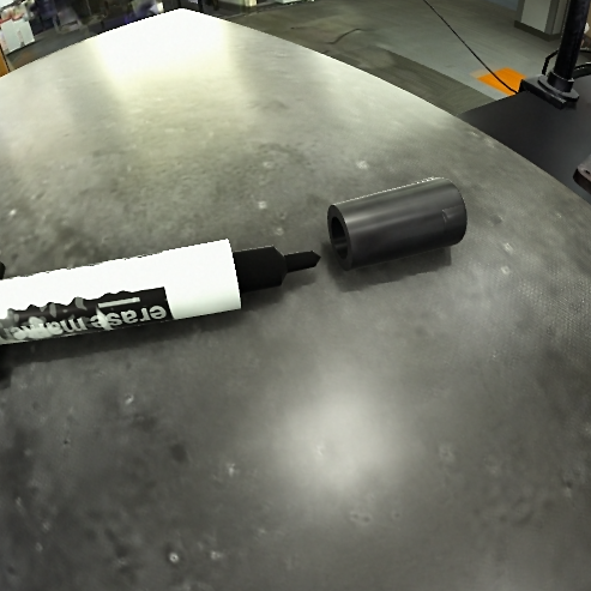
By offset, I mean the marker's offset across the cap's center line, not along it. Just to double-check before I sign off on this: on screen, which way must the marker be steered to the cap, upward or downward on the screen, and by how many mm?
Upward, 3.3 mm
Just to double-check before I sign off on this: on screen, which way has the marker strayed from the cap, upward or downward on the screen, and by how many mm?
Downward, 3.3 mm
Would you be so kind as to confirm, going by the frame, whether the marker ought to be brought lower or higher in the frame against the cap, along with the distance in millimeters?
Higher, 3.3 mm
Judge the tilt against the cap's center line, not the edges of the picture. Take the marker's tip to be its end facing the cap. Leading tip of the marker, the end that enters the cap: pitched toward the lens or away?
Away
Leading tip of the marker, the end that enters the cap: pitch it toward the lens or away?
Toward the lens
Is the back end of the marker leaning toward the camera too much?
Yes
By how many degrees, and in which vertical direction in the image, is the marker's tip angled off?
3° down
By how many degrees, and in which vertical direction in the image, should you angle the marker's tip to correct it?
3° up
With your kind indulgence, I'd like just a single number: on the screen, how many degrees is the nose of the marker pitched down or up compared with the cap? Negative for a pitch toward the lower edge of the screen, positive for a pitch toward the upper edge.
-3°
